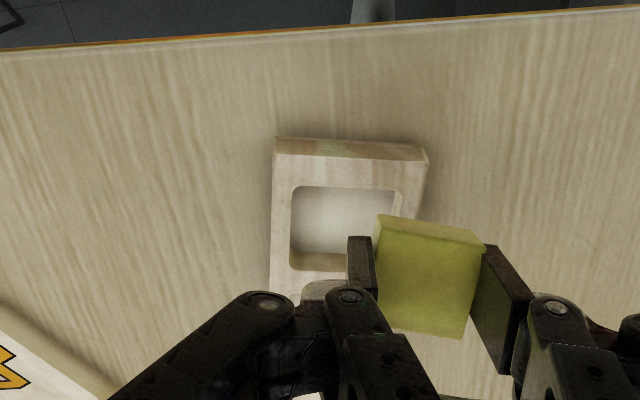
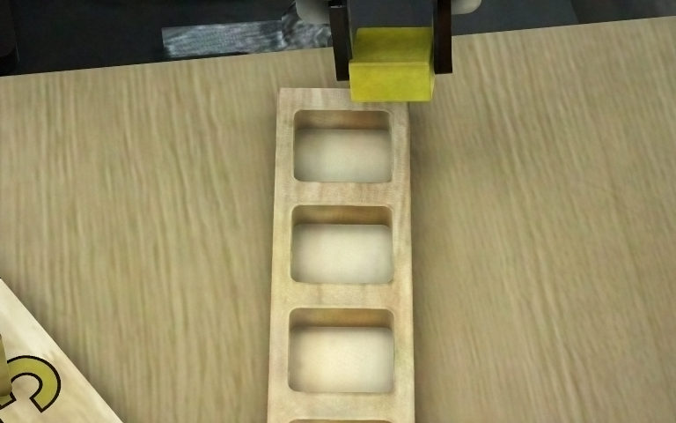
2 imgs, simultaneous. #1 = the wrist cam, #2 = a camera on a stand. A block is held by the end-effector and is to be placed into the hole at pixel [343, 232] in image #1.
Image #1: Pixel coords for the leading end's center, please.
(414, 265)

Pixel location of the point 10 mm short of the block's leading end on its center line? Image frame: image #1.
(419, 277)

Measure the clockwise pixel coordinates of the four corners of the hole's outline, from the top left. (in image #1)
(292, 185), (404, 191), (387, 274), (286, 270)

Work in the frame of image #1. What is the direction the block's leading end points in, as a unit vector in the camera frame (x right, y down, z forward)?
[0.02, -0.25, 0.97]

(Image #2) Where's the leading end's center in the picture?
(395, 83)

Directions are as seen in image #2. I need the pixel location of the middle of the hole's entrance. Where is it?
(342, 145)

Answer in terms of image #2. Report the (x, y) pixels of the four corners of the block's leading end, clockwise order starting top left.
(360, 65), (438, 64), (431, 102), (351, 103)

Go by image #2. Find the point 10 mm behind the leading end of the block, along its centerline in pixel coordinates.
(393, 61)

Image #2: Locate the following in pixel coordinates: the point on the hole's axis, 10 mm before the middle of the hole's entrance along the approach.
(342, 128)

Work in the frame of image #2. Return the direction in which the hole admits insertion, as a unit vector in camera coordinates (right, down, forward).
[0.00, 0.64, 0.77]

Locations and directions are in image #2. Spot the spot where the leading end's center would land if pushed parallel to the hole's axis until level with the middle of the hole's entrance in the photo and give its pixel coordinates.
(393, 130)

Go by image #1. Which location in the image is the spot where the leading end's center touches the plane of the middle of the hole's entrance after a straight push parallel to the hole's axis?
(400, 217)

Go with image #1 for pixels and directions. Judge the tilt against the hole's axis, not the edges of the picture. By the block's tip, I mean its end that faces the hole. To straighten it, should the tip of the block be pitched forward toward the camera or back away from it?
The tip should be pitched forward toward the camera.

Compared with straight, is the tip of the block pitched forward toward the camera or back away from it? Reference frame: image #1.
The tip is pitched back away from the camera.

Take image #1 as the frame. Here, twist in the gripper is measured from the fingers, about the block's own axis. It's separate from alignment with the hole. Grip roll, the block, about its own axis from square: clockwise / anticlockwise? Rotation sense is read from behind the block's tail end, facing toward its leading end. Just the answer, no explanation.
clockwise

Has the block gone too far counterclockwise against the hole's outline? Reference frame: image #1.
No

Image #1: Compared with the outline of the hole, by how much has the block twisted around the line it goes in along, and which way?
Clockwise, 6°.

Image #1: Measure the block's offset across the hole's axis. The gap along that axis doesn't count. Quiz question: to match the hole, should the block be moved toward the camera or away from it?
Away from it

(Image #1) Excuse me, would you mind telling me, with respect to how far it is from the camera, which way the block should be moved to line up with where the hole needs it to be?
Farther from the camera
